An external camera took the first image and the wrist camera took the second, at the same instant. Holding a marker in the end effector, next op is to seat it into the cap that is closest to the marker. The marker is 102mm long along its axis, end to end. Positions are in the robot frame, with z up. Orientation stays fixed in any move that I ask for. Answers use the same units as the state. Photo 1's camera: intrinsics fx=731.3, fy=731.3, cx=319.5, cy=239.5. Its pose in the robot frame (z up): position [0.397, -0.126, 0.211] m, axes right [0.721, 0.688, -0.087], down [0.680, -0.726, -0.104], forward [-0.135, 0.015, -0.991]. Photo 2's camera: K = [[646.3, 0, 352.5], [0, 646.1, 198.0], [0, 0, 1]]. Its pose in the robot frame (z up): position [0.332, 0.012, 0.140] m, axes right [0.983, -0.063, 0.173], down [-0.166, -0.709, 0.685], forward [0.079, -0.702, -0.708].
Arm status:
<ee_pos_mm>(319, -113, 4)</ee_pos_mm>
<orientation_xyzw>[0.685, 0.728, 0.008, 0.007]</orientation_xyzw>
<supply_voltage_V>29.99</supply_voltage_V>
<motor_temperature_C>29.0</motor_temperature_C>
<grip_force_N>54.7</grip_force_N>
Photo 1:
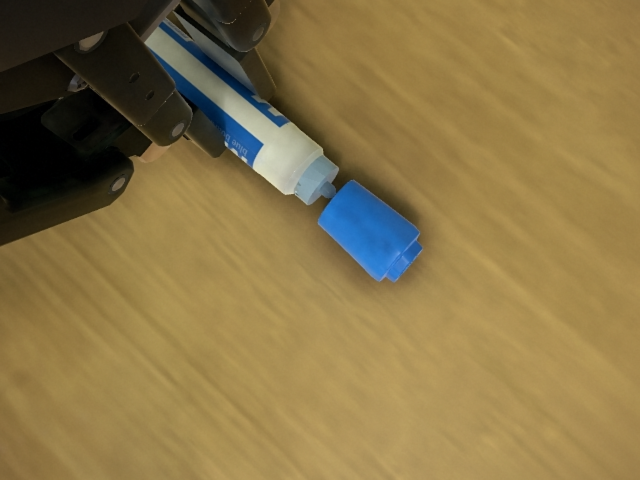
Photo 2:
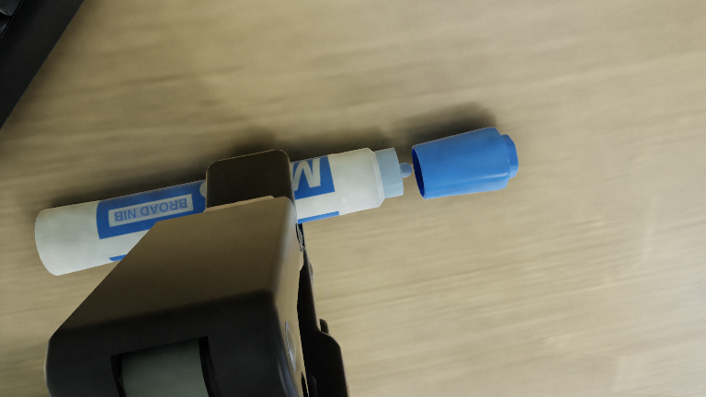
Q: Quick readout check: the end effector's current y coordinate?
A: -113
